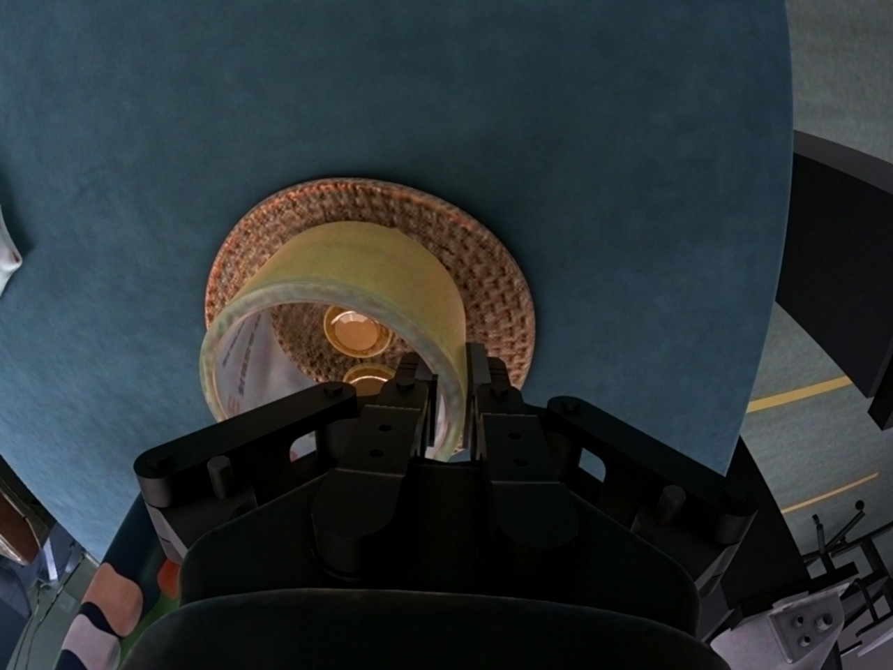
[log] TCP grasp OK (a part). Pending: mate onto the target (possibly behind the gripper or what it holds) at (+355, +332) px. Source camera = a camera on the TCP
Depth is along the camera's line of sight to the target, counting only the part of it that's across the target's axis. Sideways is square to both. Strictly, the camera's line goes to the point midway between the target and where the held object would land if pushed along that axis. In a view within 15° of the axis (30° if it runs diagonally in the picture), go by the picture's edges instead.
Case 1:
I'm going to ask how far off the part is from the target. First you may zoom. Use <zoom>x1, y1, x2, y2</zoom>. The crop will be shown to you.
<zoom>210, 100, 580, 470</zoom>
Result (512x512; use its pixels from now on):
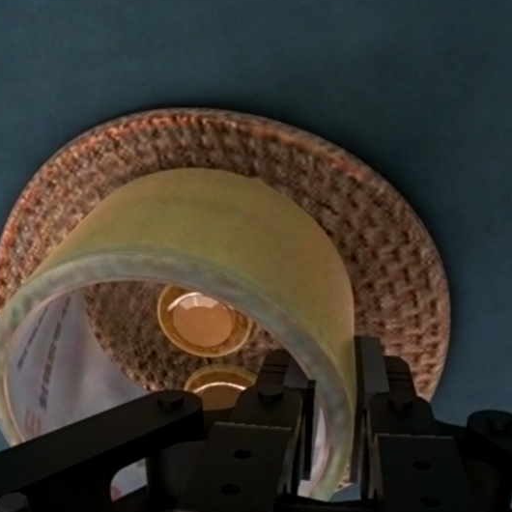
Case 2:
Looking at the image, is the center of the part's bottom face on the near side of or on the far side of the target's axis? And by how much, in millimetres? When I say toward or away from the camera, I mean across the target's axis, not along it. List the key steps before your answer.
Leading end at (203, 311), target at (201, 322)
Gap along the axis ≈ 1.7 mm
Pushed straight on, it lands at (204, 308)
Its miss has a component of 13.4 px to the near side
Scale that way ≈ 2.72 px/mm
Offset = 13.4 / 2.72 = 4.9 mm
Final answer: 4.9 mm to the near side
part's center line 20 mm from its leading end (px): (188, 349)
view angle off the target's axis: 35°
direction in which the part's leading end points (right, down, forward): [0.04, -0.53, 0.85]
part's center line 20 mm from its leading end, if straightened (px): (188, 350)
